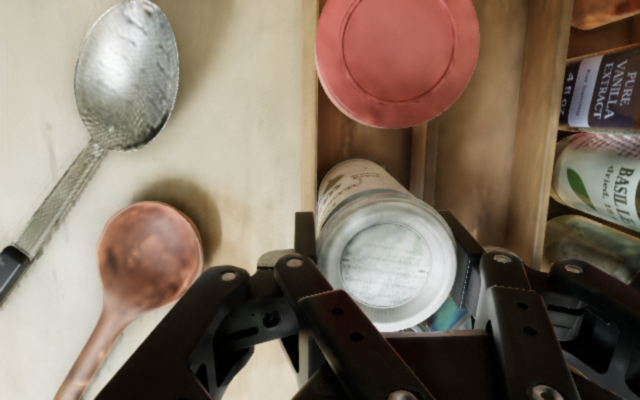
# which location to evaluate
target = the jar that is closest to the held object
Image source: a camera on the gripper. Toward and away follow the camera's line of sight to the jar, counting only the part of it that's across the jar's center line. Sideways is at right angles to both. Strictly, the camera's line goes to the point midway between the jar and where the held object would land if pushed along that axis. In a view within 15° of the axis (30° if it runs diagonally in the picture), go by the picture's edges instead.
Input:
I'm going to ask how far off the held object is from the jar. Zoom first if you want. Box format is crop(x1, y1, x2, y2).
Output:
crop(230, 140, 480, 390)
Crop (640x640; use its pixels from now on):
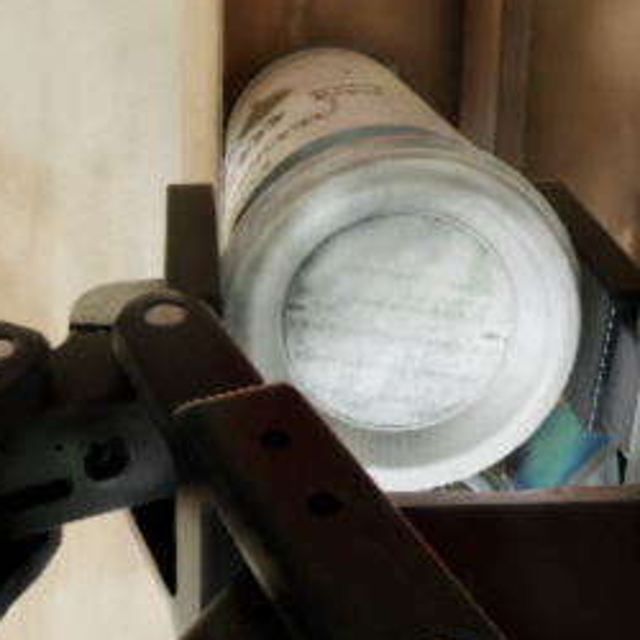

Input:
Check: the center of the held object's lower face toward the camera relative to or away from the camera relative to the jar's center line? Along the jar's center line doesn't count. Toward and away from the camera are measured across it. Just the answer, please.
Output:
Toward

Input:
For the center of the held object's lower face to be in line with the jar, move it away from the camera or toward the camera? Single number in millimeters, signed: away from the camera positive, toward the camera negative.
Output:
+2.1

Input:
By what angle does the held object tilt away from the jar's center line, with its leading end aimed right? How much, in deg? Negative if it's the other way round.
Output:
0

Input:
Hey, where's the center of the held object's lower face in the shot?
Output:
[395, 314]

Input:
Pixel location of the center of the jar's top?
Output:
[382, 283]

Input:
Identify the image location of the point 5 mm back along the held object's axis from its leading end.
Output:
[401, 329]

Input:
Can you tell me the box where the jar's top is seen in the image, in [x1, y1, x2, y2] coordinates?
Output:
[222, 124, 543, 432]

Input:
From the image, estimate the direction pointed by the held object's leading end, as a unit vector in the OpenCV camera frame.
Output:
[-0.03, -0.26, 0.96]

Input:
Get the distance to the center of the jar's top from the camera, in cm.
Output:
16.7 cm

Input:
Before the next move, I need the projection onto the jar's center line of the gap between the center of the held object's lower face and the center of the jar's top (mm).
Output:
19.0 mm

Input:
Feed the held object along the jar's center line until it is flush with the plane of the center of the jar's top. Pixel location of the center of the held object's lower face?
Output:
[377, 271]
